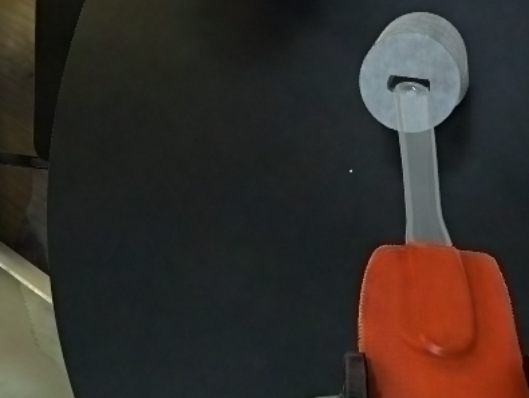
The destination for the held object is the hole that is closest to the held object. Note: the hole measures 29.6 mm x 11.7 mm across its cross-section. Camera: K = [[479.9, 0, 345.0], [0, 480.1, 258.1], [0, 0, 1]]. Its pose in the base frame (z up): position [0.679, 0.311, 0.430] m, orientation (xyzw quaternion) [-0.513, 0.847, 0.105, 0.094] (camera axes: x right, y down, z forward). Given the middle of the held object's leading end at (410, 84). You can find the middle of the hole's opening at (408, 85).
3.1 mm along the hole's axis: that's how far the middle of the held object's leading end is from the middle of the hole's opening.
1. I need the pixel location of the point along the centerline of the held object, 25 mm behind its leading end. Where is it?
(412, 101)
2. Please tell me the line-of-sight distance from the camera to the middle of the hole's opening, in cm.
34.9 cm
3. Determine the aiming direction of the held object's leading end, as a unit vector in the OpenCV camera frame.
[0.04, -0.69, 0.73]
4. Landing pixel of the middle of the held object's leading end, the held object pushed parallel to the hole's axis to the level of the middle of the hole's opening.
(410, 82)
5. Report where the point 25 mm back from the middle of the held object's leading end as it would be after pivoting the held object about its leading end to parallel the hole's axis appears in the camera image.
(403, 100)
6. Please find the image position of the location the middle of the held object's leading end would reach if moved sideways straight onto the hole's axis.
(407, 87)
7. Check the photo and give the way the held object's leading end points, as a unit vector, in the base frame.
[0.63, -0.15, -0.77]
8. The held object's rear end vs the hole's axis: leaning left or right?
Right
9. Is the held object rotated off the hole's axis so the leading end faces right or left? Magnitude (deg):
13° left
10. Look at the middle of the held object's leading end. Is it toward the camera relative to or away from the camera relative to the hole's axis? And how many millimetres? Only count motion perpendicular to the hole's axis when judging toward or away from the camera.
2.5 mm toward
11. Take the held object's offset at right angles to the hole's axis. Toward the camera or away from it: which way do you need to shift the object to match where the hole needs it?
Away
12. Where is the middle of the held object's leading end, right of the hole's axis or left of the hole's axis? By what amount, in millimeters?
0.8 mm right
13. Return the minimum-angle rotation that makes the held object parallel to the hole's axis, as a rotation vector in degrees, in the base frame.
[-8, 8, -8]
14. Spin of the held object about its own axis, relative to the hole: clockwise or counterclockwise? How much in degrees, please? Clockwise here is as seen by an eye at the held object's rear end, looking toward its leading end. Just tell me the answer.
3° clockwise
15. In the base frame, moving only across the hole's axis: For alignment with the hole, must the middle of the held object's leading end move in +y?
Yes
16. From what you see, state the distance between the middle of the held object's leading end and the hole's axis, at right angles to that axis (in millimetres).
2.6
